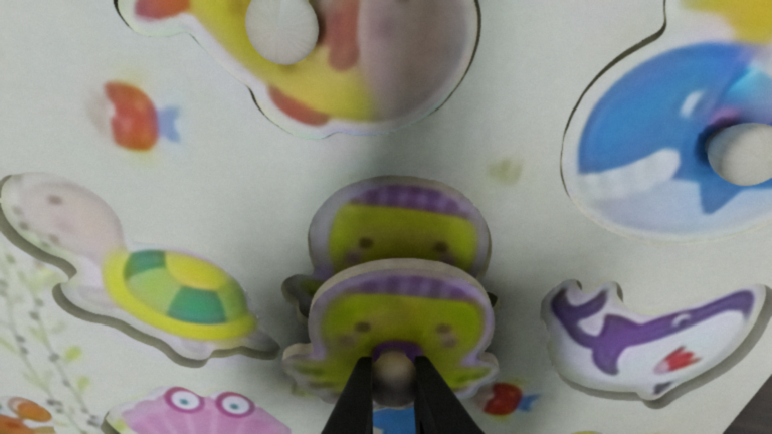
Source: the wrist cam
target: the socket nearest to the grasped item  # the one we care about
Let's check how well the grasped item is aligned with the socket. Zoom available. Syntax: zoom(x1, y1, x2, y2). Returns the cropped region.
zoom(150, 34, 550, 434)
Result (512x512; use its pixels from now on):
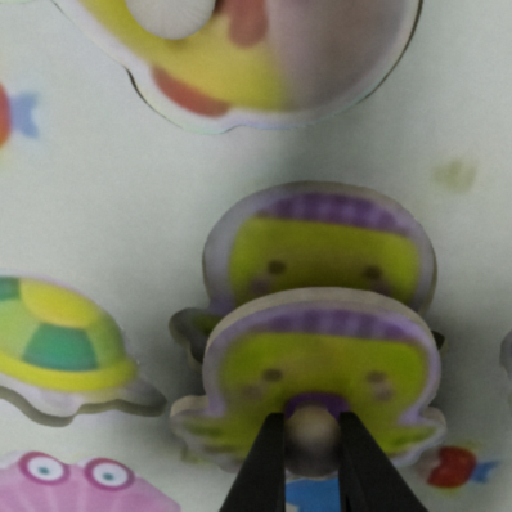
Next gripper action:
Swing the grasped item's back end 7° closer to the camera, pivoting on its leading end. Move the grasped item 14.0 mm closer to the camera. Then guide it straight in.
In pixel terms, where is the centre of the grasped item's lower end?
(314, 396)
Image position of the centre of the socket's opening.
(313, 316)
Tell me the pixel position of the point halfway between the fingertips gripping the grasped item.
(311, 435)
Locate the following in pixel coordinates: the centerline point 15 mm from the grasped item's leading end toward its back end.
(318, 462)
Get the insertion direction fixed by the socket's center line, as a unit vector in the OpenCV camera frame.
[0.00, -0.47, 0.88]
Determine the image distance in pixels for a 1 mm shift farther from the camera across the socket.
3.8
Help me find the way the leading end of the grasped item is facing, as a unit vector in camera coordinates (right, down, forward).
[-0.03, -0.57, 0.82]
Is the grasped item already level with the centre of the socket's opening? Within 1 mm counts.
No
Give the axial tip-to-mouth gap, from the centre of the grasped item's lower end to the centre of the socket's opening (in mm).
9.4 mm
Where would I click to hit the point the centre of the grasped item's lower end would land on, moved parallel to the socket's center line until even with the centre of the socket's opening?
(313, 366)
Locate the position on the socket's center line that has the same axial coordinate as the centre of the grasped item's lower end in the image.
(314, 344)
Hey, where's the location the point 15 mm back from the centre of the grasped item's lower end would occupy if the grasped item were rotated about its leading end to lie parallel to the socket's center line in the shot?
(316, 456)
